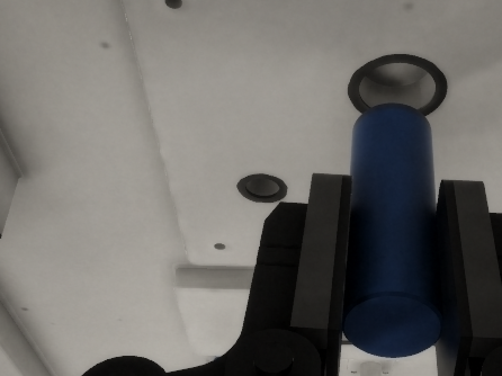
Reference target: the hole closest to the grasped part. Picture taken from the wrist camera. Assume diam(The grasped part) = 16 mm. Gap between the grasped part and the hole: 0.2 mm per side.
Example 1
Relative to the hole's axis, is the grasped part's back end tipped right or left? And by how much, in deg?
1 degree left

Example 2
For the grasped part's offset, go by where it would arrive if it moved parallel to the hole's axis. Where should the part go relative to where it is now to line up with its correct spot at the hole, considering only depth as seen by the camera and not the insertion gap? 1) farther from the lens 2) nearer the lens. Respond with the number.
1

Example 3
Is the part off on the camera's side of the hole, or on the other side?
the camera's side

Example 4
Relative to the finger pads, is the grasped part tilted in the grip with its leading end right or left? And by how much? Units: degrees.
0 degrees

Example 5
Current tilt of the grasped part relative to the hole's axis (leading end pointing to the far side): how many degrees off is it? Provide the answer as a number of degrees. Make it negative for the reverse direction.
13

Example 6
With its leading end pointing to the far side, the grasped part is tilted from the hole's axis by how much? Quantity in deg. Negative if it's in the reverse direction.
13

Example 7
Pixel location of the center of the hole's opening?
(397, 90)

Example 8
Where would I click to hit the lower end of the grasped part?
(391, 134)

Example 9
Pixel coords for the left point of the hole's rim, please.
(358, 91)

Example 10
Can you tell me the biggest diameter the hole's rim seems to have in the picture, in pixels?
77

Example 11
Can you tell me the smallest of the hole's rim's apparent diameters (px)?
52

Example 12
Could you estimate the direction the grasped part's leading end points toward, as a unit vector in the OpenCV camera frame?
[0.06, -0.67, 0.74]

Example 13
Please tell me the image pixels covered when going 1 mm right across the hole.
4.6

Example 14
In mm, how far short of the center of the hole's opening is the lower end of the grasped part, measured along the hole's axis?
17 mm

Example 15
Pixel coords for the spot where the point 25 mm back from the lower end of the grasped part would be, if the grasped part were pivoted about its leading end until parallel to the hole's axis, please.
(394, 238)

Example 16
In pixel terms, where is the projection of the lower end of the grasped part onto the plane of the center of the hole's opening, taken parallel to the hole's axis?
(390, 71)

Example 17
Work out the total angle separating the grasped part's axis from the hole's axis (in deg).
13
